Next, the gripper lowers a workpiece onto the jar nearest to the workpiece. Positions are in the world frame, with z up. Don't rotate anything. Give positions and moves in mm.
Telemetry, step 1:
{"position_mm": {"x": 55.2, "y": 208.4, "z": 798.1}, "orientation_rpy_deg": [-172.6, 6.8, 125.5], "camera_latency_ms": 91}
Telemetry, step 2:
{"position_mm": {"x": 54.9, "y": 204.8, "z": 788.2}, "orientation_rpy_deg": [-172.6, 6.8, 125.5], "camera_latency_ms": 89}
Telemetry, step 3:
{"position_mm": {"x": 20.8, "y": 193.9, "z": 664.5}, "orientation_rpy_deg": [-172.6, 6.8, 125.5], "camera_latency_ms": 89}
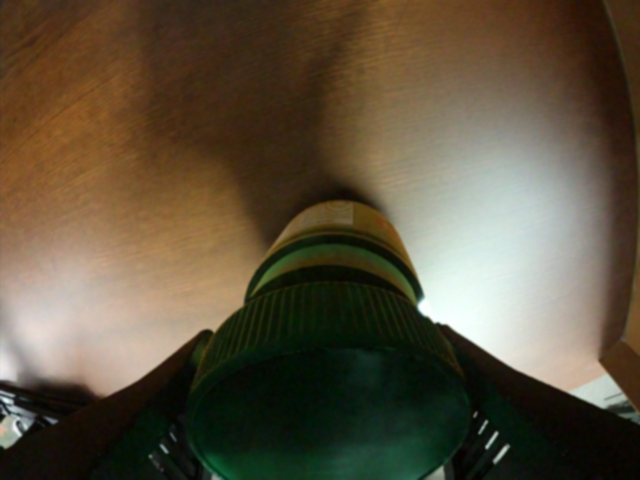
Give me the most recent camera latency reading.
89 ms
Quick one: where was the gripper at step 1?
{"x": 55.2, "y": 208.4, "z": 798.1}
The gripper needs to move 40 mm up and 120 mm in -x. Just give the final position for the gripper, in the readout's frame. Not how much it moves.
{"x": -99.2, "y": 193.9, "z": 704.5}
